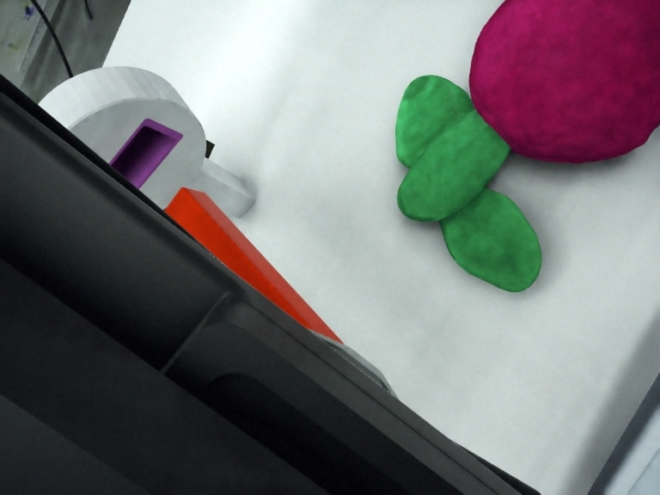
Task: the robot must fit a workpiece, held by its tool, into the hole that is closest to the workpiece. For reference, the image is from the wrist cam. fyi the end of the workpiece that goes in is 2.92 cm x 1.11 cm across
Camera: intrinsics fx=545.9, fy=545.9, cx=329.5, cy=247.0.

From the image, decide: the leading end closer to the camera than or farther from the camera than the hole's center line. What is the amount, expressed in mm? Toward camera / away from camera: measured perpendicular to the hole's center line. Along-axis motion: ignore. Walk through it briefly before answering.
Leading end at [166, 225], hole at [131, 168]
Gap along the axis ≈ 29.8 mm
Pushed straight in, it lands at [126, 162]
Its miss has a component of 8.0 px closer to the camera
Scale that way ≈ 2.19 px/mm
Offset = 8.0 / 2.19 = 3.7 mm
So: closer, 3.7 mm

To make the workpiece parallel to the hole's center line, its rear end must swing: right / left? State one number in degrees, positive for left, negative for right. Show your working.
Leading end at [166, 225]
10 mm back along its center line: [184, 247]
If it were straight, that would be at [180, 249]
The difference has a component of 4.1 px right
At about 3.47 px/mm, that's 4.1 / 3.47 = 1.2 mm
Its rear end leans asin(1.2 / 10) = 7° that way, so its leading end points left
So: 7

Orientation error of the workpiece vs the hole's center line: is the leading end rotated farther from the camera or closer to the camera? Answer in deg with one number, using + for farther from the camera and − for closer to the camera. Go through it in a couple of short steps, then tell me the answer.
If it were straight, the workpiece would be seen about 53° from end-on
It's seen about 56° from end-on
Its rear end leans 56 - 53 = 3° farther from the camera, so its leading end points closer to the camera
So: -3

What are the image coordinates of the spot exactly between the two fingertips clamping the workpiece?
[318, 407]

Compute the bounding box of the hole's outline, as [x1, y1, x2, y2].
[83, 124, 177, 208]

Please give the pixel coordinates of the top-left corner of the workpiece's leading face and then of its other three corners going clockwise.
[181, 185], [205, 191], [152, 262], [126, 260]
